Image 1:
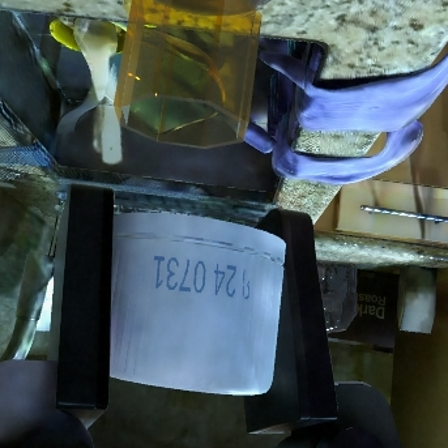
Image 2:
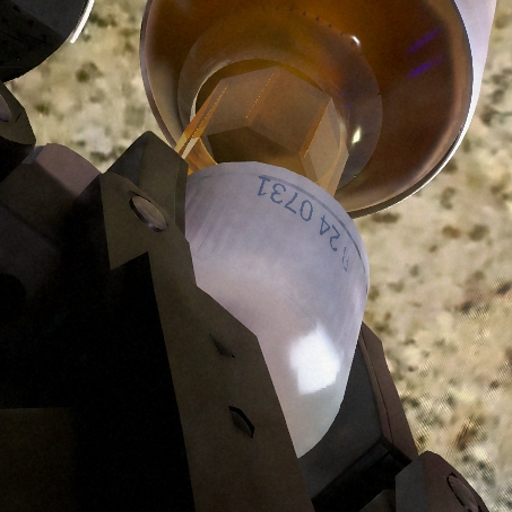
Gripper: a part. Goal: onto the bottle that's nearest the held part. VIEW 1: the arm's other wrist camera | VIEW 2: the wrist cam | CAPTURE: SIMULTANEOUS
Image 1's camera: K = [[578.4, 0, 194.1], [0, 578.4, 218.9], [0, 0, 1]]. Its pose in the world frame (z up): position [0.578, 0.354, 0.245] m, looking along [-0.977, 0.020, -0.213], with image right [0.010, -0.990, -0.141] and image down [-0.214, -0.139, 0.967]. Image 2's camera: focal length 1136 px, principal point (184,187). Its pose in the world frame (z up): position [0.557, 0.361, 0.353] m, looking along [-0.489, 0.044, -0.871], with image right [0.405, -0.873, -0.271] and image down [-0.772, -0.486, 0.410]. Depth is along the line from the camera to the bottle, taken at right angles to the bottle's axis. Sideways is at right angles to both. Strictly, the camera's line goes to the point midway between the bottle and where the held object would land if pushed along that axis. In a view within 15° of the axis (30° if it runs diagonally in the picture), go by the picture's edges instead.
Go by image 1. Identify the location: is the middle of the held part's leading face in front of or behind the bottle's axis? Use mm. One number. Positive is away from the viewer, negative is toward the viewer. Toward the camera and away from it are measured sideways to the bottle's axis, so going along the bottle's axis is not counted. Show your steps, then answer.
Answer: Image 1: leading end at (196,233), bottle at (180,124)
Image 2: leading end at (252,267), bottle at (240,197)
Let g be the gap along the axis, d the offset away from image 1's camera, and s the offset to the right in image 1
s ≈ 5.6 mm
In image 1 it looks 17.8 mm out along the axis: 0.93 g + 0.36 d - 0.01 s = 17.8
In image 2 it looks 7.2 mm out along the axis: 0.48 g + 0.88 d + 0.05 s = 7.2
Solving: g = 20.5 mm, d = -3.3 mm
Final answer: -3.3
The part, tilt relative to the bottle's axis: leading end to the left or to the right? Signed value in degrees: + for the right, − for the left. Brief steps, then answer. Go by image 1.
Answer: Leading end at (196,233)
20 mm back along its center line: (180,352)
If it were straight, that would be at (179,351)
The difference has a component of 1.4 px to the right
At about 6.08 px/mm, that's 1.4 / 6.08 = 0.2 mm
Its back end leans asin(0.2 / 20) = 1° that way, so its leading end points to the left
Final answer: -1
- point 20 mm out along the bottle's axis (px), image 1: (164,230)
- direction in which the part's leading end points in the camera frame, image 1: [0.13, -0.97, 0.20]
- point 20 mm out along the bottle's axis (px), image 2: (206,260)
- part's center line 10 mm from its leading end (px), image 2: (235,307)
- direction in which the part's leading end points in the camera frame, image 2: [0.27, -0.43, 0.86]
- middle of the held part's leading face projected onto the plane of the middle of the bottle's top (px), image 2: (283,201)
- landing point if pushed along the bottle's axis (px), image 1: (212,122)
